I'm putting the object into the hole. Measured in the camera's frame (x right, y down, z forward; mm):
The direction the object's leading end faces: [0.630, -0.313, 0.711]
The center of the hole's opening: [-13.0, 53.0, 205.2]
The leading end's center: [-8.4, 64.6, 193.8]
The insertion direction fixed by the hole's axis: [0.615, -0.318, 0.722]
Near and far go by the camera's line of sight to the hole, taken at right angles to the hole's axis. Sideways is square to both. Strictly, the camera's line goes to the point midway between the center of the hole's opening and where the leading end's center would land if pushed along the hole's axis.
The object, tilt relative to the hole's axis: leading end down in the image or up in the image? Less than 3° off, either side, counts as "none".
none

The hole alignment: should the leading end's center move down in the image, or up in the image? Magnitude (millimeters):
Up, 13.9 mm

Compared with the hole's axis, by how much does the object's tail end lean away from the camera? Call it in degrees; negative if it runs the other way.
1

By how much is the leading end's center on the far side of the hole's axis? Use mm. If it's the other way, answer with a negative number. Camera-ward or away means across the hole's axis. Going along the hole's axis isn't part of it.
-3.3
